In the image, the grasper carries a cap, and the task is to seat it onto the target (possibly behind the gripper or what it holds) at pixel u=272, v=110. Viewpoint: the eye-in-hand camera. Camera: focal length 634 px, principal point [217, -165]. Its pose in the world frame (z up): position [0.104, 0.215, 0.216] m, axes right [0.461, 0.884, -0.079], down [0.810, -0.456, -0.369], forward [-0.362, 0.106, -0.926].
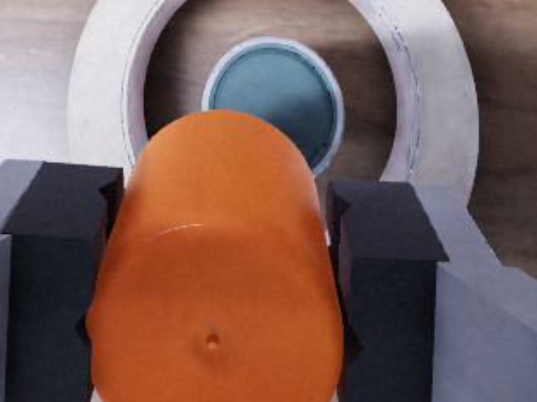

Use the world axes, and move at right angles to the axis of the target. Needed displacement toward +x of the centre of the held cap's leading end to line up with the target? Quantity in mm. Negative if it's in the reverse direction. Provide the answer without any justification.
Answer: -6.7
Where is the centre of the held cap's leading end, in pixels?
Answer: [221, 205]
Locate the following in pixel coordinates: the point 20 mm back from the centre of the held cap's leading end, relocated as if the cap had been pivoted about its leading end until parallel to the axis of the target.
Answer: [207, 236]
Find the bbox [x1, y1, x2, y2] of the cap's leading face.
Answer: [125, 109, 317, 301]
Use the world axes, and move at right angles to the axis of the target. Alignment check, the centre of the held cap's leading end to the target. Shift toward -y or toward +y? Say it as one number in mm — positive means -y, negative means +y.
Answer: -11.9
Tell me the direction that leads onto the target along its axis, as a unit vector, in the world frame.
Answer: [0.00, 0.00, -1.00]
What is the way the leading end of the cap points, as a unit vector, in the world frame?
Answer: [-0.34, 0.14, -0.93]
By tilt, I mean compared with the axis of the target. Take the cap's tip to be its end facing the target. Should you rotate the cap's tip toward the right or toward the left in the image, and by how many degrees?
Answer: Toward the right, 2°
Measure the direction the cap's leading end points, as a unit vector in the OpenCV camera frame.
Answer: [0.04, 0.00, 1.00]
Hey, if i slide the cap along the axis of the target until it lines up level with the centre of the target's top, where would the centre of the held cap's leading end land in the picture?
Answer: [229, 185]
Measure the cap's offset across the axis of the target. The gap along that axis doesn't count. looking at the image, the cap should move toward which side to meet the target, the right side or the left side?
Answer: the right side
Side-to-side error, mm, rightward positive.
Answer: -7.5 mm
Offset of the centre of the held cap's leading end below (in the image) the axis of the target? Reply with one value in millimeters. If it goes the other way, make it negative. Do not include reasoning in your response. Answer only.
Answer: 11.5
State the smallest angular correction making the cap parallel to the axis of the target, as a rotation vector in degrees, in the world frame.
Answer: [-8, -20, 0]
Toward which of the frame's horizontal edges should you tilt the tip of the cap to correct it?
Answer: Toward the bottom edge
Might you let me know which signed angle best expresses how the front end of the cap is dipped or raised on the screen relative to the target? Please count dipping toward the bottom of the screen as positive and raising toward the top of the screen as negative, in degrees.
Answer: -22°
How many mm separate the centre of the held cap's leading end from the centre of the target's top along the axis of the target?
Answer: Can't tell exactly from nearly end-on: about 11 to 24 mm. A look from the side would settle it.
